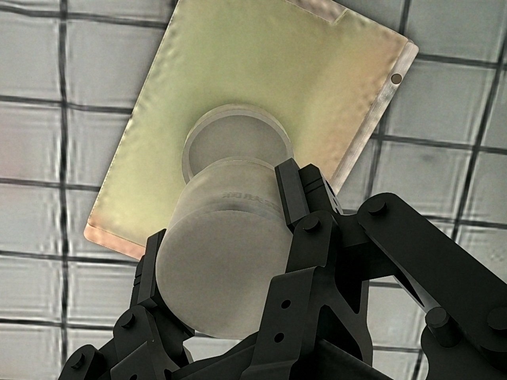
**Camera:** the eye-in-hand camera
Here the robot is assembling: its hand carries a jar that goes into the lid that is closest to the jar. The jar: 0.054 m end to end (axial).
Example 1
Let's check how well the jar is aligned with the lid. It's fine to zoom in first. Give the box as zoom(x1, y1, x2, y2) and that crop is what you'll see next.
zoom(70, 40, 340, 310)
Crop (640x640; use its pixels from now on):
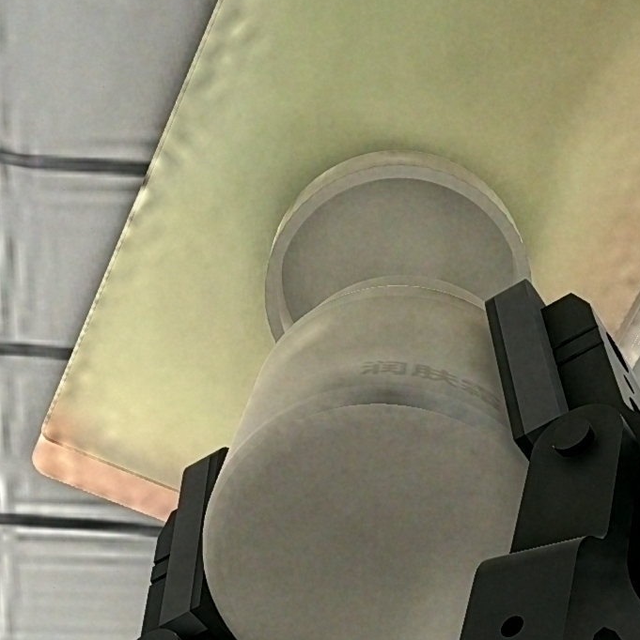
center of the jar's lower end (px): [405, 393]
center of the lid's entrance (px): [399, 296]
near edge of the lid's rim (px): [392, 176]
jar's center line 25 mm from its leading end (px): [396, 463]
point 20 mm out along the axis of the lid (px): [401, 335]
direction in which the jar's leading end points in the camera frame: [0.03, -0.39, 0.92]
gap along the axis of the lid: 16.6 mm
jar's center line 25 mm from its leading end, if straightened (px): [409, 458]
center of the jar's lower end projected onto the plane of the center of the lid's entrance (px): [403, 357]
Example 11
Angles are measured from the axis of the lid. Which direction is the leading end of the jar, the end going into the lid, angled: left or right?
right
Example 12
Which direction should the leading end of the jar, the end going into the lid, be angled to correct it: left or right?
left
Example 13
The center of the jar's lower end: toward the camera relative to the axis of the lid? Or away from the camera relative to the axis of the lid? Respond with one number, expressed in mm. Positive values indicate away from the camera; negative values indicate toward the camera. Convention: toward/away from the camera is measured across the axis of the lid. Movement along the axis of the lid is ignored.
11.5
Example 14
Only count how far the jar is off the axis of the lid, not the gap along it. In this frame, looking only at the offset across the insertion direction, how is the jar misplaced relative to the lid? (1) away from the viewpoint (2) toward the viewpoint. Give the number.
1
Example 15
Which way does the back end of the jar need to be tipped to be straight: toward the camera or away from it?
The back end needs to be tipped toward the camera.
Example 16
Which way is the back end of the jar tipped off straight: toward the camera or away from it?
The back end is tipped away from the camera.
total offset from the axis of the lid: 11.5 mm
